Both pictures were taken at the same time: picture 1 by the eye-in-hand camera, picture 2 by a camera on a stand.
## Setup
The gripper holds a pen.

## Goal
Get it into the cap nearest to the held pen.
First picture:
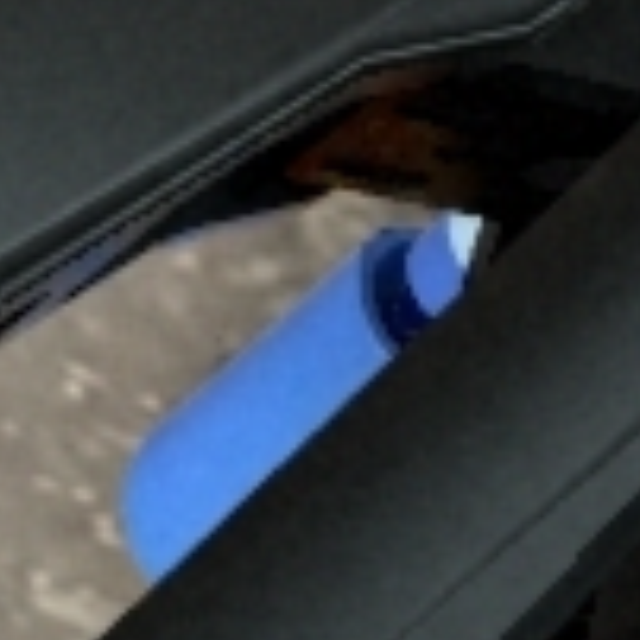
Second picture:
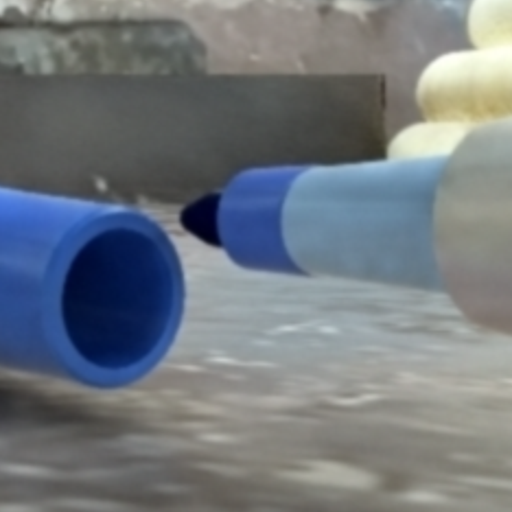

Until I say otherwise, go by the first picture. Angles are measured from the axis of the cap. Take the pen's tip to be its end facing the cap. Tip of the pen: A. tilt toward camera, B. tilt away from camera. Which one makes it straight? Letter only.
A
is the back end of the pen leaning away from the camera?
no
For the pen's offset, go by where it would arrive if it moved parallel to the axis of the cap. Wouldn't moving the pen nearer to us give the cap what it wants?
No
